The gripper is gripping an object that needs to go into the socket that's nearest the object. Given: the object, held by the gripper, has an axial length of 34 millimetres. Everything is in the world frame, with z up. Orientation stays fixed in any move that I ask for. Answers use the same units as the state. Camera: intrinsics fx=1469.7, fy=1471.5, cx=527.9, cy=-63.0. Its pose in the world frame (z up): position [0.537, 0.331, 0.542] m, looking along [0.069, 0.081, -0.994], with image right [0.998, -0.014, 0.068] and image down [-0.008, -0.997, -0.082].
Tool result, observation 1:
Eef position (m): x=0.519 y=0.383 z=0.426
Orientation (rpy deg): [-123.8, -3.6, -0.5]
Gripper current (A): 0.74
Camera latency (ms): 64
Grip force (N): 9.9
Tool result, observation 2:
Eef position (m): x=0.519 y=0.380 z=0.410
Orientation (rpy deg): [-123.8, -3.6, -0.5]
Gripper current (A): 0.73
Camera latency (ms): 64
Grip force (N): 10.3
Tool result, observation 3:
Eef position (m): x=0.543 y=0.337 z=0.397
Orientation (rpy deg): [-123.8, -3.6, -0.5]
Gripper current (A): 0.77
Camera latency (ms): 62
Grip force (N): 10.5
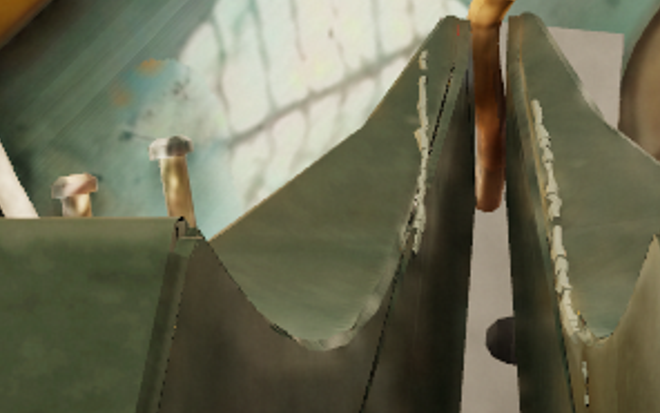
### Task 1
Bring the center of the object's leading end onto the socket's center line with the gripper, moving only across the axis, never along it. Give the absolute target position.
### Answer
x=0.547 y=0.335 z=0.399

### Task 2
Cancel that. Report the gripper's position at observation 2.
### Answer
x=0.519 y=0.380 z=0.410
